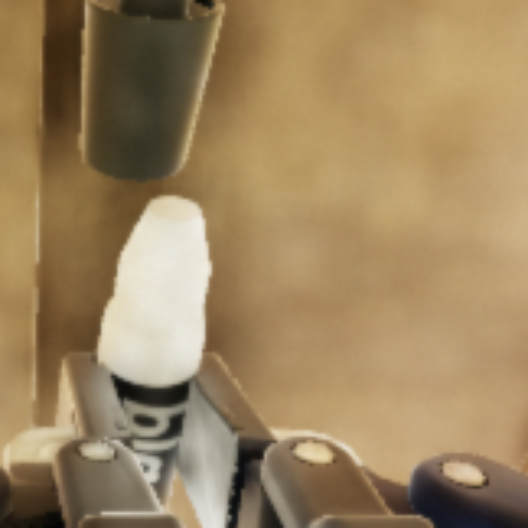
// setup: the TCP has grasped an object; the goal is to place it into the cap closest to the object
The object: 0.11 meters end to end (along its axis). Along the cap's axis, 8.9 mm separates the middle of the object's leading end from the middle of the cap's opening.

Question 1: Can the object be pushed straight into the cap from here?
No. Move the object 7.4 mm to the left and 2.2 mm nearer to the camera. Then slide it straight in.
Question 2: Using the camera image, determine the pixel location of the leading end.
(174, 209)
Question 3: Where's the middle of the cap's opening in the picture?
(132, 156)
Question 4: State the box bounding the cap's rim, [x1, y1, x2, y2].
[82, 135, 182, 179]
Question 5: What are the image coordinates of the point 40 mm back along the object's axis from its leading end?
(139, 404)
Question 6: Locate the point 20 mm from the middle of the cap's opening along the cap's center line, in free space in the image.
(116, 270)
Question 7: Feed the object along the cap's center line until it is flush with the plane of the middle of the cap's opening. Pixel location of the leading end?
(184, 156)
